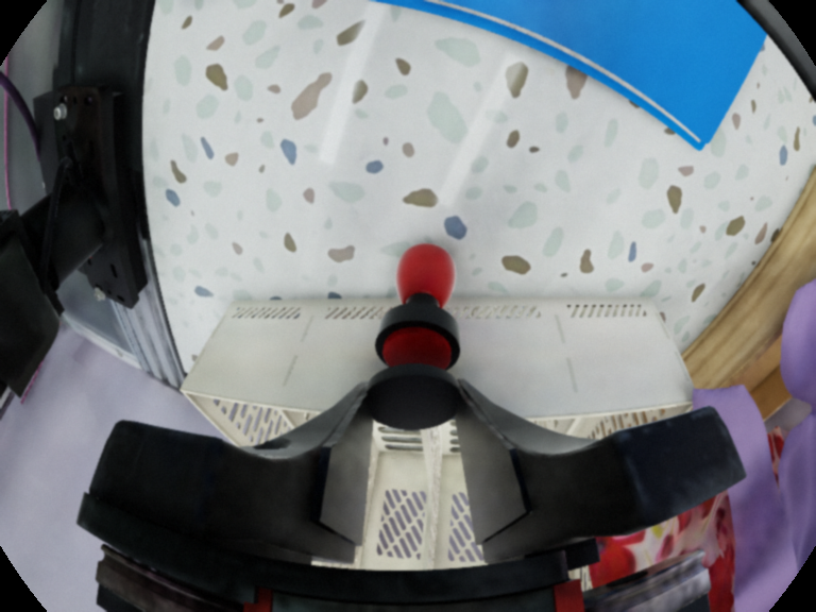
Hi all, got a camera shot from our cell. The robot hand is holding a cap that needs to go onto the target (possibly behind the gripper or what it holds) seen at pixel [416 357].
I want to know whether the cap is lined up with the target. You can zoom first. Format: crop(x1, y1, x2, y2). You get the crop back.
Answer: crop(340, 300, 480, 440)
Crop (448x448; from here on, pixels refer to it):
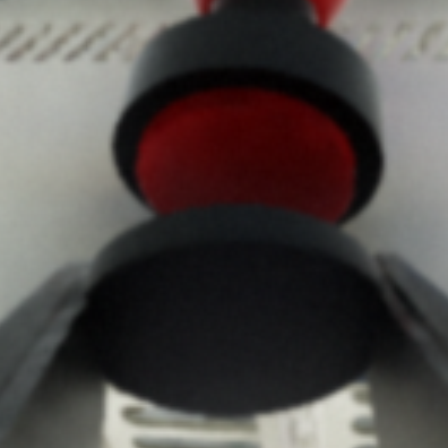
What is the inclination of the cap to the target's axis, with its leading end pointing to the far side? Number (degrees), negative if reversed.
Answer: 4
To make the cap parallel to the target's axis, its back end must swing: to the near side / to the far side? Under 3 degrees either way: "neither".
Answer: far side
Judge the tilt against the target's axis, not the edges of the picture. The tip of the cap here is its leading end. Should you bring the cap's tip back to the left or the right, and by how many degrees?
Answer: The right, 6°
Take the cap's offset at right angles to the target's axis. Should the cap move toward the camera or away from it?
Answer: toward
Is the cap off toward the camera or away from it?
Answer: away
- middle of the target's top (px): (244, 184)
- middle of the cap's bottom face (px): (232, 301)
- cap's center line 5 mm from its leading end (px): (233, 331)
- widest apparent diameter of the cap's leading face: 302 px
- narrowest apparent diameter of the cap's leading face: 179 px
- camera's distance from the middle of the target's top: 14.7 cm
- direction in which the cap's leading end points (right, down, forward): [-0.01, -0.62, 0.79]
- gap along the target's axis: 17.5 mm
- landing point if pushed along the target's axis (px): (244, 198)
